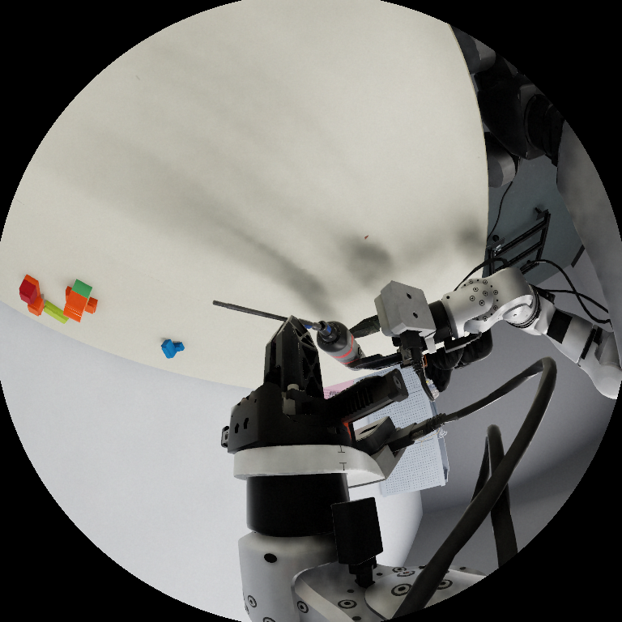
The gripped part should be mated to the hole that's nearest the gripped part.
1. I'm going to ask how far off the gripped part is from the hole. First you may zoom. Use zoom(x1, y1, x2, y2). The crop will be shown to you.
zoom(250, 280, 350, 380)
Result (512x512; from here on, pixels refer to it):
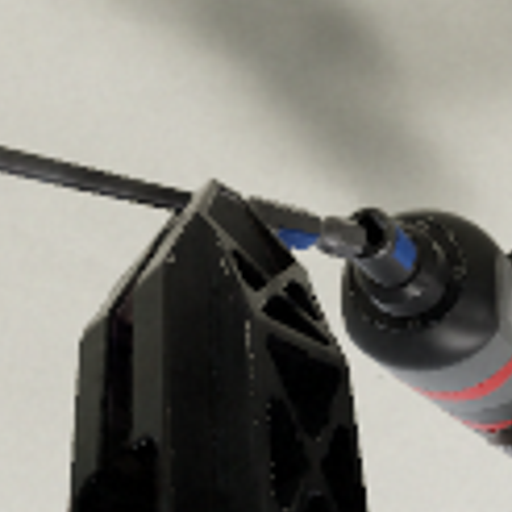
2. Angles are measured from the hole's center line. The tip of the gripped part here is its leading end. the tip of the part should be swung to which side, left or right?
left
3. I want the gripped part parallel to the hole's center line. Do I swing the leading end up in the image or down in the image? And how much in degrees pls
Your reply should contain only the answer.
7 degrees down
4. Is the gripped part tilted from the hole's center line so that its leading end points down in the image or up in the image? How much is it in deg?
7 degrees up
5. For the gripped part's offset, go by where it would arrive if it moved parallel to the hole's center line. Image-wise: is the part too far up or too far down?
Too far down
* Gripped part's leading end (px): (353, 240)
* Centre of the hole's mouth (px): (366, 233)
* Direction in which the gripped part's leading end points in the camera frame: [0.66, 0.20, 0.72]
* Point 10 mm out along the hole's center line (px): (346, 213)
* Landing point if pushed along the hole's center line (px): (360, 246)
